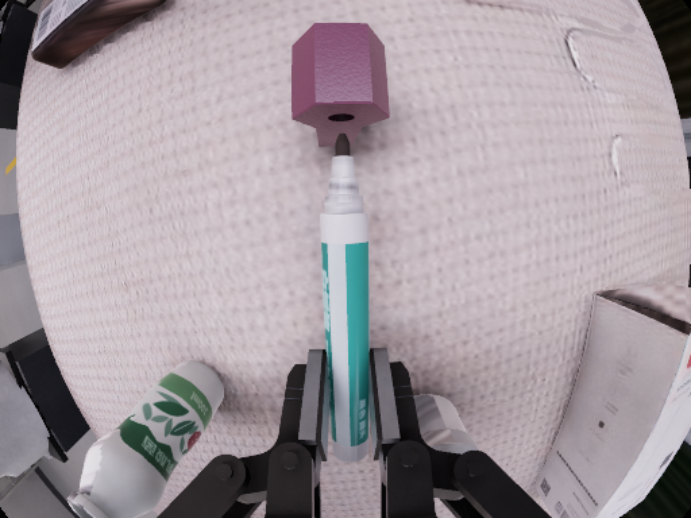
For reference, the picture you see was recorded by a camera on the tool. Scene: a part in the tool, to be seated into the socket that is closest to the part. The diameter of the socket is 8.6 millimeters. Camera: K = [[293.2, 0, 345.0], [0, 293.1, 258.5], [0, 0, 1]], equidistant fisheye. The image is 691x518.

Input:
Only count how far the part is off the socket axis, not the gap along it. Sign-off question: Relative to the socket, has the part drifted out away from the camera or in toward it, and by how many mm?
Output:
Out away from the camera, 2.5 mm
